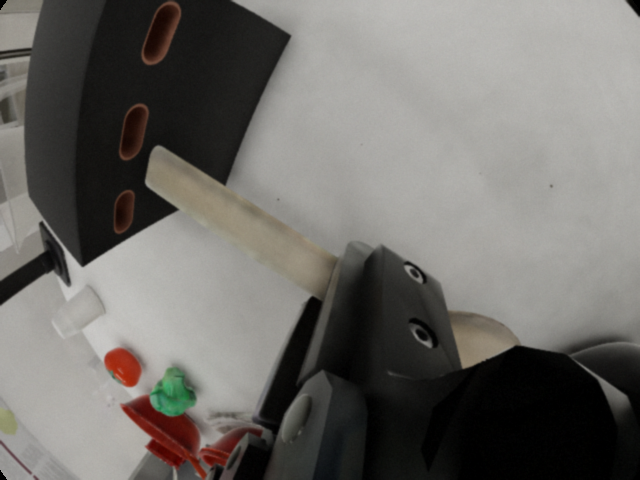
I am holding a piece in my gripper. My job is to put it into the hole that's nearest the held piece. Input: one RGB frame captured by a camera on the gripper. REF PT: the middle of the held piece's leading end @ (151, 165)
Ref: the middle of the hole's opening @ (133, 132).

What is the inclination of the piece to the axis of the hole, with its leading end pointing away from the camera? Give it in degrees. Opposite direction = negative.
-3
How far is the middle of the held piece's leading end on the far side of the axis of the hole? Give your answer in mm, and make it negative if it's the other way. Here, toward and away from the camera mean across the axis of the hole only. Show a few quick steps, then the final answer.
Leading end at (151, 165), hole at (133, 132)
Gap along the axis ≈ 8.2 mm
Pushed straight in, it lands at (135, 153)
Its miss has a component of 12.6 px away from the camera
Scale that way ≈ 2.27 px/mm
Offset = 12.6 / 2.27 = 5.6 mm
=> 5.6
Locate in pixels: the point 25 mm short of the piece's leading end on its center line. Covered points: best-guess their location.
(219, 210)
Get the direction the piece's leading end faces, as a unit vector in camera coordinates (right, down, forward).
[-0.85, -0.53, -0.05]
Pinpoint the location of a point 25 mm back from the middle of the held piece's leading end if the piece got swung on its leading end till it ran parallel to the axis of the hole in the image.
(217, 210)
